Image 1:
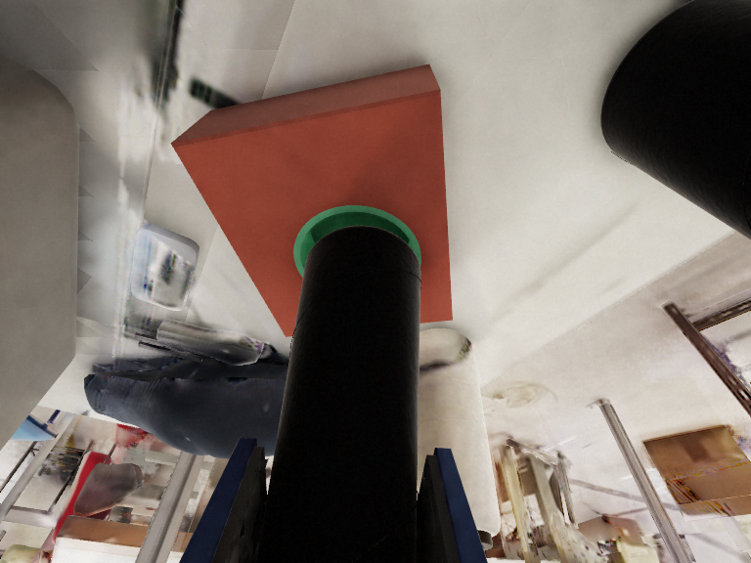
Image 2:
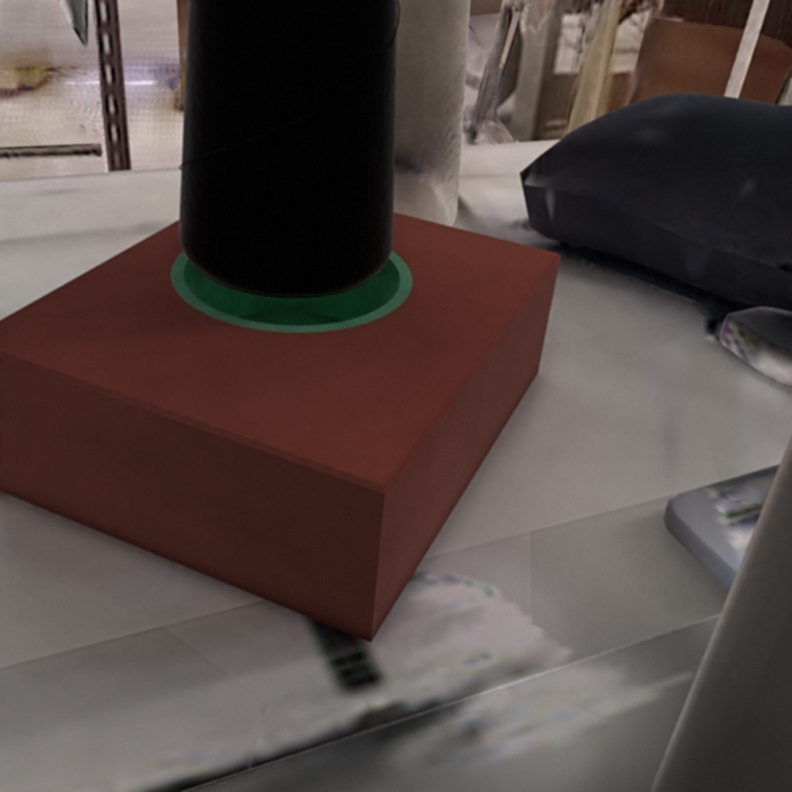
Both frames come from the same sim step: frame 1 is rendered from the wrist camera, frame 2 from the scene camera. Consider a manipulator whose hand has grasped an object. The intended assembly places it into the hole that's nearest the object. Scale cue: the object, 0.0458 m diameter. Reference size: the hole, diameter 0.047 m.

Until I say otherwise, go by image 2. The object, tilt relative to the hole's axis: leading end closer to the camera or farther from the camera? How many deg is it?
Closer, 0.1°
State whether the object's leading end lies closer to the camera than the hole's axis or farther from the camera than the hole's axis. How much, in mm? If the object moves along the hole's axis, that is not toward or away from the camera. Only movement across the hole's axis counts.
Farther, 2.2 mm
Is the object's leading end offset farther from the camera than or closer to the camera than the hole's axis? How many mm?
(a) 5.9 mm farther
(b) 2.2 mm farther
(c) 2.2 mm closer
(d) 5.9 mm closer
b
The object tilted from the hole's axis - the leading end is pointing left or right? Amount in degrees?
Left, 1.0°
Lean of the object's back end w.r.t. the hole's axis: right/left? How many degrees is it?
Right, 1.0°
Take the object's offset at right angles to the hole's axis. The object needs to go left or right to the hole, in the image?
Right
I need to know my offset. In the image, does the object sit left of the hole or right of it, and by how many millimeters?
Left of it, 1.4 mm
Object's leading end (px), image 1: (363, 267)
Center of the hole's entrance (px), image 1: (358, 261)
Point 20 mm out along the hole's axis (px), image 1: (354, 296)
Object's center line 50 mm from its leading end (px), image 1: (353, 377)
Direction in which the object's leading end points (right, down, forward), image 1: [0.04, -0.69, 0.72]
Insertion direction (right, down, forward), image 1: [0.03, -0.68, 0.73]
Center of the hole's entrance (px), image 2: (292, 271)
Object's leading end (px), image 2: (286, 254)
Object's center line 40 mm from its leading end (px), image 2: (292, 67)
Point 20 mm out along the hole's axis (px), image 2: (294, 184)
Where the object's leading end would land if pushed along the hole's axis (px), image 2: (286, 267)
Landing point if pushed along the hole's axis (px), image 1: (364, 262)
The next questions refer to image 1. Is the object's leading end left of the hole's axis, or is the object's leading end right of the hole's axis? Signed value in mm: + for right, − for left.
2.5
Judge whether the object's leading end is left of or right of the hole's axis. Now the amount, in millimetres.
Right, 2.5 mm
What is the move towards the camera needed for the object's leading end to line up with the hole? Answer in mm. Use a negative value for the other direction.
0.5
